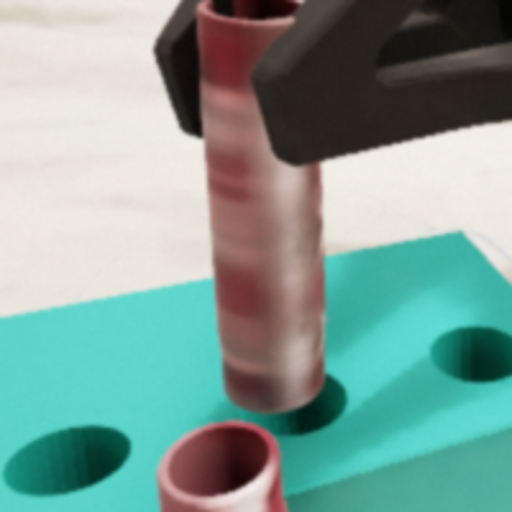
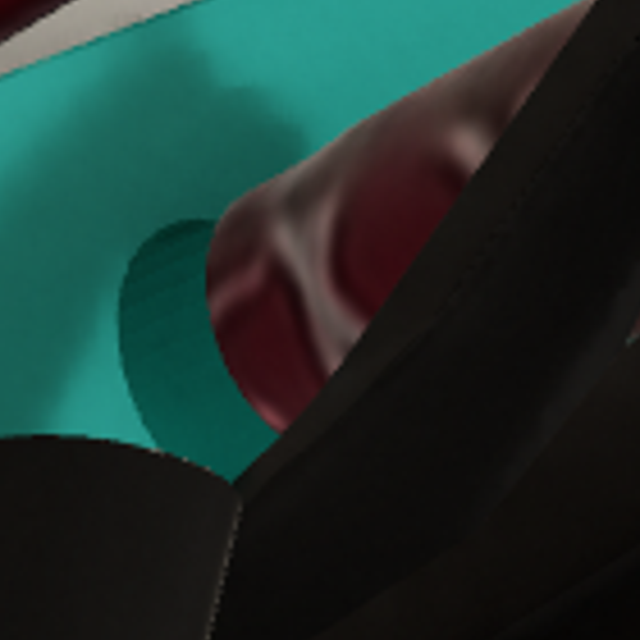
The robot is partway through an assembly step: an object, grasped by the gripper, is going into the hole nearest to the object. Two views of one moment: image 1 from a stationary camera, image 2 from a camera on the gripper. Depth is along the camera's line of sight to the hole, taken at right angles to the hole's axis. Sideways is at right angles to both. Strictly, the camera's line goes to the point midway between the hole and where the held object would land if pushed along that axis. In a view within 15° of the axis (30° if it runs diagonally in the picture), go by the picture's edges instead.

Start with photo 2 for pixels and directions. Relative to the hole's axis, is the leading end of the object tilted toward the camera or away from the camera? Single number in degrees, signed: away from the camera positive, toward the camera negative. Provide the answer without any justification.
0
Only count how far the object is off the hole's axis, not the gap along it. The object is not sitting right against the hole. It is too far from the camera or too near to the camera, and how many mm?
Too far from the camera, by 2.5 mm.
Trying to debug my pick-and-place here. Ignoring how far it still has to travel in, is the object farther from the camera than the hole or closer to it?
Farther
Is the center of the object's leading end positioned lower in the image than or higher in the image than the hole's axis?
higher
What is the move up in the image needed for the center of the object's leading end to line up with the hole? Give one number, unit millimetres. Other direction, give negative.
-0.6
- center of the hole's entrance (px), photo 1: (294, 400)
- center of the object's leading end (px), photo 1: (275, 384)
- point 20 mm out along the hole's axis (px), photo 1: (287, 282)
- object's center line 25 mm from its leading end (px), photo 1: (267, 231)
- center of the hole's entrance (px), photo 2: (234, 367)
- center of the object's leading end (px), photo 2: (304, 325)
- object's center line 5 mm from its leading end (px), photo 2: (358, 299)
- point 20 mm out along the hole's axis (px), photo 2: (459, 271)
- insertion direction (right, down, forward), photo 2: [-0.59, 0.32, 0.74]
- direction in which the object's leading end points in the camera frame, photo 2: [-0.58, 0.34, 0.74]
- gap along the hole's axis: 3.9 mm
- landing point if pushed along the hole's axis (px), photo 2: (263, 343)
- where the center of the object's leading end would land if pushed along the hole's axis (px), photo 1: (276, 407)
